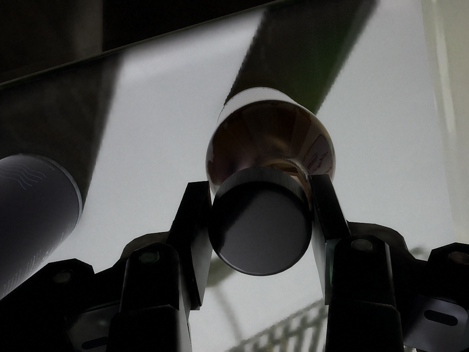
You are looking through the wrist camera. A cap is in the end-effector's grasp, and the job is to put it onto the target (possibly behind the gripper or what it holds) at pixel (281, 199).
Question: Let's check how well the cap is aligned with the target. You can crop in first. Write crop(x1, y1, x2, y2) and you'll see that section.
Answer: crop(160, 80, 360, 280)
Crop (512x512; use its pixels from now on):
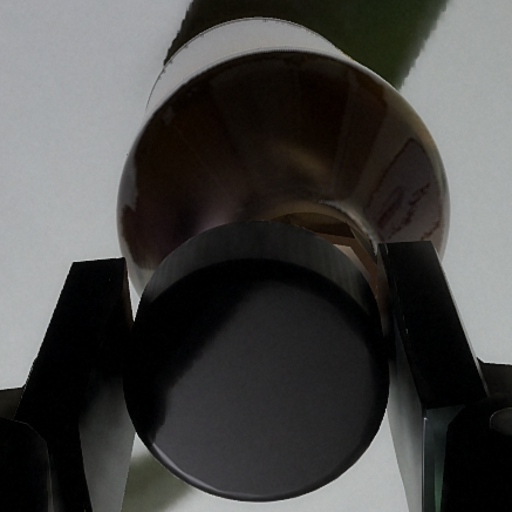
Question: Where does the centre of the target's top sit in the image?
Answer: (310, 306)
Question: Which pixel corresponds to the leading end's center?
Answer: (257, 336)
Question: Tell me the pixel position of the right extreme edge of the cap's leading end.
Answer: (379, 313)
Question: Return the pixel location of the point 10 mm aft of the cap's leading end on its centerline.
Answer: (255, 370)
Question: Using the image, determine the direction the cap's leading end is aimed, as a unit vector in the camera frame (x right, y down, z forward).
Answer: [0.08, -0.31, 0.95]
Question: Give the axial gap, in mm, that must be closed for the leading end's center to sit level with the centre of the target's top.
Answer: 33 mm
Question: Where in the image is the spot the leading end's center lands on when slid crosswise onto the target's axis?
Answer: (335, 388)
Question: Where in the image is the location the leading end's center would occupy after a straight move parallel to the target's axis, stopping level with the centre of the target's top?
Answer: (247, 263)
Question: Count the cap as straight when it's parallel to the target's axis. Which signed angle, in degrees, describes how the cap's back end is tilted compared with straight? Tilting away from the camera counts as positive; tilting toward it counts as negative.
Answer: +2.2°
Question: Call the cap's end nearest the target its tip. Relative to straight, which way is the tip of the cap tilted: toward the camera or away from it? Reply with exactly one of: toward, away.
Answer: toward
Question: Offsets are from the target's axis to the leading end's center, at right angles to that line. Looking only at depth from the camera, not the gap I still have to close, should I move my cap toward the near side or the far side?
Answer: Toward the far side.
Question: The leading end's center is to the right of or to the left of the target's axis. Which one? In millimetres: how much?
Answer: left, 8 mm
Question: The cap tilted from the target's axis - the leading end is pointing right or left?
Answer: right
